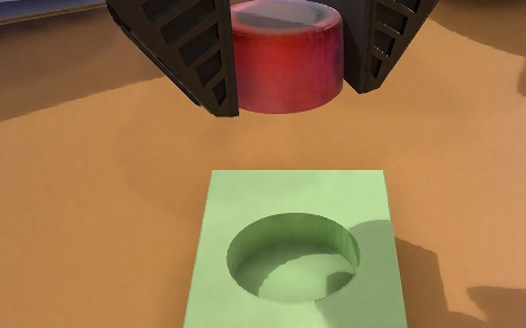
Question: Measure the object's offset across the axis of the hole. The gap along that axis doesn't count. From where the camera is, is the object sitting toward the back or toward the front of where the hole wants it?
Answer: back
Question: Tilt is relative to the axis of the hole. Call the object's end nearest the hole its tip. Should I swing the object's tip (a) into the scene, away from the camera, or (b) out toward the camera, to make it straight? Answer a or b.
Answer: a
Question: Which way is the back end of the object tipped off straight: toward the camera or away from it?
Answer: The back end is tipped away from the camera.
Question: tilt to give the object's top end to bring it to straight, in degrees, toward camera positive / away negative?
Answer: +6.5°
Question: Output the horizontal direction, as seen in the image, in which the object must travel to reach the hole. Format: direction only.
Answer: right
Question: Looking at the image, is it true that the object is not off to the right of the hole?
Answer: Yes
